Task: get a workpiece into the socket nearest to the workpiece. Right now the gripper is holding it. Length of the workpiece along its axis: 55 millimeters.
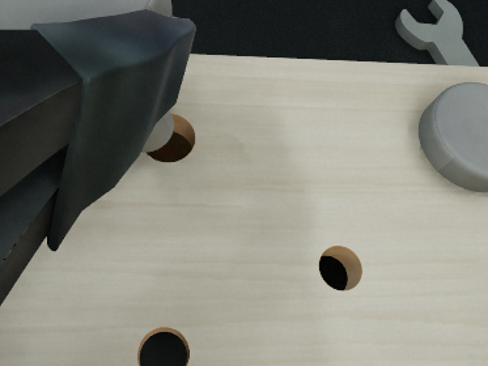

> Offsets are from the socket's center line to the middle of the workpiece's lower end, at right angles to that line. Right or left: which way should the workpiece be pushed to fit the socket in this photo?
It should be pushed to the right.
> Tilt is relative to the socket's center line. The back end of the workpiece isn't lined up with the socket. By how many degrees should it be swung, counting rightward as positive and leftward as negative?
+14°
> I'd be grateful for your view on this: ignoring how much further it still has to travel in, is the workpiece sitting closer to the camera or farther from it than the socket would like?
closer
